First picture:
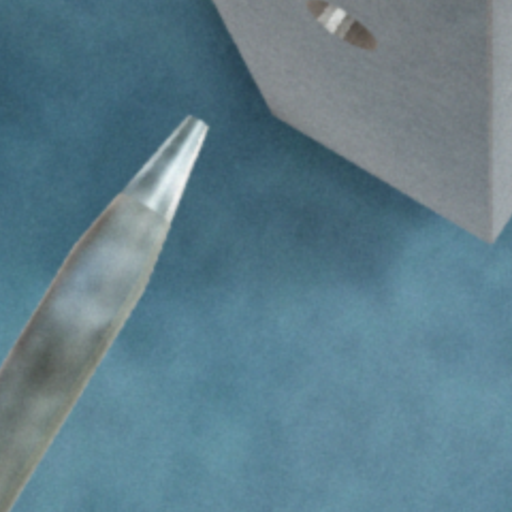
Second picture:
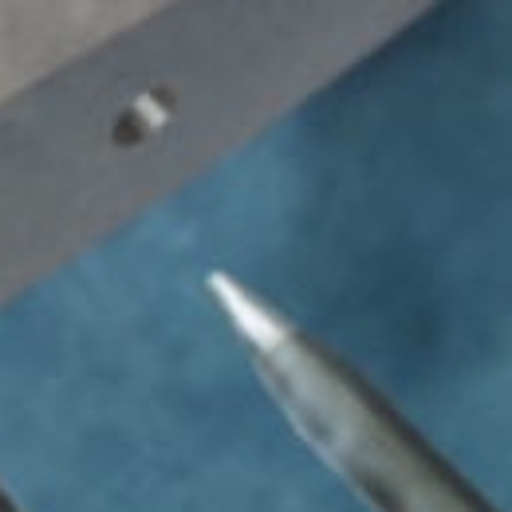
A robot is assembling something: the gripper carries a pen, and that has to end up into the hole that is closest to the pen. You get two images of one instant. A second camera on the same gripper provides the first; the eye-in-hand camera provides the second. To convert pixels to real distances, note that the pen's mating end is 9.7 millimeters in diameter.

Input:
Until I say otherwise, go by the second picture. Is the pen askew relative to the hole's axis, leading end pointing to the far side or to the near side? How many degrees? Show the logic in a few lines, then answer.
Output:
If it were straight, the pen would be seen about 75° from end-on
It's seen about 70° from end-on
Its back end leans 75 - 70 = 5° to the near side, so its leading end points to the far side
Final answer: 5° to the far side

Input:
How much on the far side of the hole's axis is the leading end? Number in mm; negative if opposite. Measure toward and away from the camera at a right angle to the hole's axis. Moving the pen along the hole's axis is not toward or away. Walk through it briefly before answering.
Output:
The second picture: leading end at [214, 279], hole at [144, 117]
The first picture: leading end at [198, 122], hole at [341, 24]
Let g be the gap along the axis, d the offset away from the second picture's camera, and s the offset to the right in the second picture
s ≈ -7.4 mm
In the second picture it looks 20.4 mm out along the axis: 0.91 g + 0.42 d + 0.01 s = 20.4
In the first picture it looks -7.5 mm across the axis (right is positive): -0.74 d + 0.67 s = -7.5
Solving: g = 20.9 mm, d = 3.4 mm
Final answer: 3.4

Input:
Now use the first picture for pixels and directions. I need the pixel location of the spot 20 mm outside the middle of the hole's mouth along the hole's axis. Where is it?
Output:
[251, 153]

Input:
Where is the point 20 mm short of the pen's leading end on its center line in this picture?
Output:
[111, 263]

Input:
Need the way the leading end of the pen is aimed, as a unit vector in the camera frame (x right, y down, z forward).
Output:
[0.51, -0.84, 0.19]

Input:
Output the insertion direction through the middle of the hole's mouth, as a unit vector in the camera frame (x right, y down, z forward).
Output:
[0.58, -0.81, 0.12]

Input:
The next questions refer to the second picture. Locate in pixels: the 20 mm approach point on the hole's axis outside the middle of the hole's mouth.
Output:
[248, 226]

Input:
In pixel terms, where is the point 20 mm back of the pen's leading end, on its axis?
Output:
[323, 395]

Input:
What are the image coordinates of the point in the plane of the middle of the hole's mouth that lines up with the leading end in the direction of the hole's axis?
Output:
[109, 163]

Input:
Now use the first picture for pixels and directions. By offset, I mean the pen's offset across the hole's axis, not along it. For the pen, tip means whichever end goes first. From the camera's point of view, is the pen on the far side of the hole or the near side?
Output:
The near side

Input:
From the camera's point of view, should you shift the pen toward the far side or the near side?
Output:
The far side

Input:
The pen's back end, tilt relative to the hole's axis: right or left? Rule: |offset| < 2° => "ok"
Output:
Right

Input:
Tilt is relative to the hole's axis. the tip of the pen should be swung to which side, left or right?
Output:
right

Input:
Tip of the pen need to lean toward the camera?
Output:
Yes
